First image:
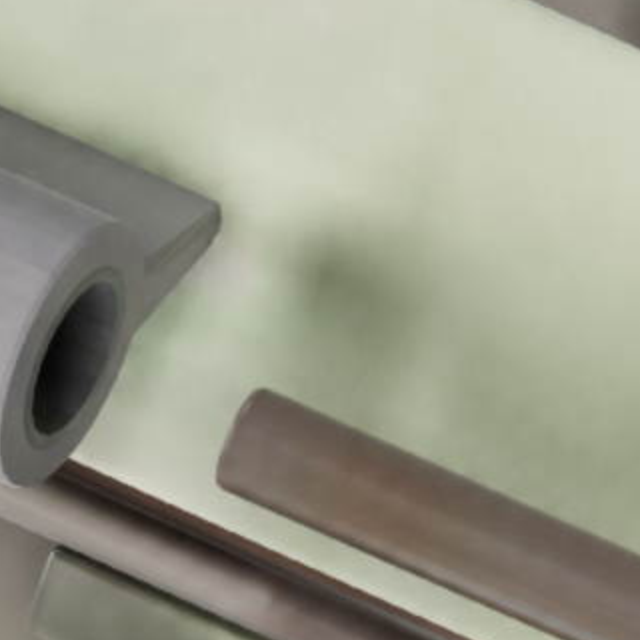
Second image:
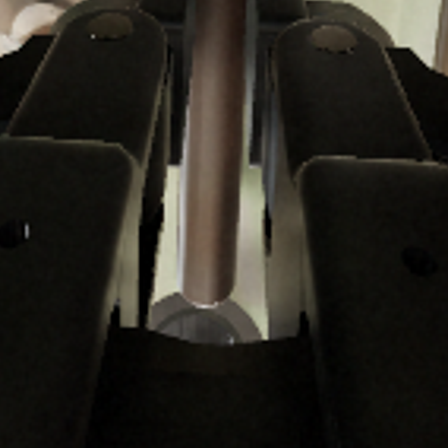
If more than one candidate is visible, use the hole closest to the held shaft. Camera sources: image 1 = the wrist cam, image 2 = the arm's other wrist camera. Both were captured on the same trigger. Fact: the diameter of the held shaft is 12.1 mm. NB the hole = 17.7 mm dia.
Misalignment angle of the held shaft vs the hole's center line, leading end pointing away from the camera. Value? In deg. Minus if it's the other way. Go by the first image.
-1

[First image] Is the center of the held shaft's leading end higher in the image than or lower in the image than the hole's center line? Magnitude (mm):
lower, 0.4 mm

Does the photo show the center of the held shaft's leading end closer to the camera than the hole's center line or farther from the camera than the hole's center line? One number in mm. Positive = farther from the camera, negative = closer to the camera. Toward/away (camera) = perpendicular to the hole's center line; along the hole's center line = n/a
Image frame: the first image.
2.2

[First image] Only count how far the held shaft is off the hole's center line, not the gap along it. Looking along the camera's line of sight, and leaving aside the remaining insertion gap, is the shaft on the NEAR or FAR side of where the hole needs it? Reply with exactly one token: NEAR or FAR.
FAR

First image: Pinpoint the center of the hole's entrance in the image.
[76, 359]

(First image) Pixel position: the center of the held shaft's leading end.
[236, 434]

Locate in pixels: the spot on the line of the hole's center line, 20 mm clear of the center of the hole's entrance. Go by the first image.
[247, 435]

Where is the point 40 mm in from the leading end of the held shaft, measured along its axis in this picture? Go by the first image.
[572, 584]

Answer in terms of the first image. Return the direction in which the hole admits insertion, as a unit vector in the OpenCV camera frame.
[-0.91, -0.41, 0.01]

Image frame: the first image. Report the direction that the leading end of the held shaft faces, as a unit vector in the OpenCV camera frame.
[-0.91, -0.41, -0.02]

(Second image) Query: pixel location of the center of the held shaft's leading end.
[205, 280]

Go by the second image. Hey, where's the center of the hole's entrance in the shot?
[195, 358]

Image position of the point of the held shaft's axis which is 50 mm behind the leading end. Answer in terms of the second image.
[215, 55]

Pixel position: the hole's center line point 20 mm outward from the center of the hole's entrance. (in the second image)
[196, 279]

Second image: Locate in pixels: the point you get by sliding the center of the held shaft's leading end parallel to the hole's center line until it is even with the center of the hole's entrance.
[204, 352]

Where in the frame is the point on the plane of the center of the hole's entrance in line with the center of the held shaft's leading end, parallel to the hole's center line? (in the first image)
[81, 365]
